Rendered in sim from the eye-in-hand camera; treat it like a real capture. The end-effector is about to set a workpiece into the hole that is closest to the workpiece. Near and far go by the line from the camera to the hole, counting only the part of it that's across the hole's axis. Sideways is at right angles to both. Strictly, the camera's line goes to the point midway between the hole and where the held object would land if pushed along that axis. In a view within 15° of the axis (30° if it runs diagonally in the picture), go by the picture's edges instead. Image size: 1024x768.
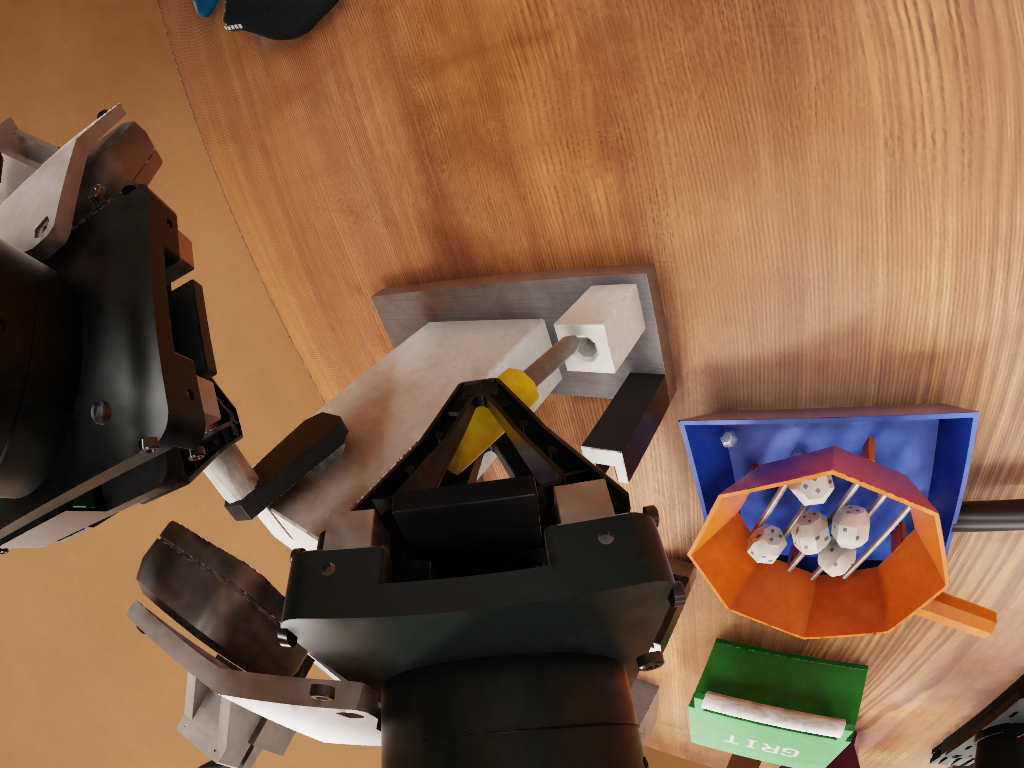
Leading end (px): (575, 339)
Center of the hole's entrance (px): (584, 348)
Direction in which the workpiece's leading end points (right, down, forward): [0.63, -0.55, 0.55]
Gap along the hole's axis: 1.7 mm
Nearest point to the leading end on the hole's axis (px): (582, 350)
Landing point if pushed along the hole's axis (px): (577, 337)

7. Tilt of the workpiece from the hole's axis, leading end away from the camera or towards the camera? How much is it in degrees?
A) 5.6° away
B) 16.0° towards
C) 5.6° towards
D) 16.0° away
C

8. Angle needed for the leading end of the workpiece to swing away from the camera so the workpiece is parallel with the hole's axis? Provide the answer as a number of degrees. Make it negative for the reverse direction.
5.6

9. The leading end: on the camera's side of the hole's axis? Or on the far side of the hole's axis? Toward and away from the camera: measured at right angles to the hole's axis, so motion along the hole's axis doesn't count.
Camera's side

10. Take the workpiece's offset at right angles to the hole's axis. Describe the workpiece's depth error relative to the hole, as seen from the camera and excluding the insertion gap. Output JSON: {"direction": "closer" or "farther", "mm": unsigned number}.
{"direction": "closer", "mm": 2.4}

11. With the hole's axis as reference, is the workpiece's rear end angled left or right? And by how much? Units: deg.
Left, 5.6°

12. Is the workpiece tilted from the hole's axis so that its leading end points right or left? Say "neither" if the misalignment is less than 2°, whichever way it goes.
Right

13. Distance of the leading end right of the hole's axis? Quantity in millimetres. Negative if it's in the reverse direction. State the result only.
-5.5
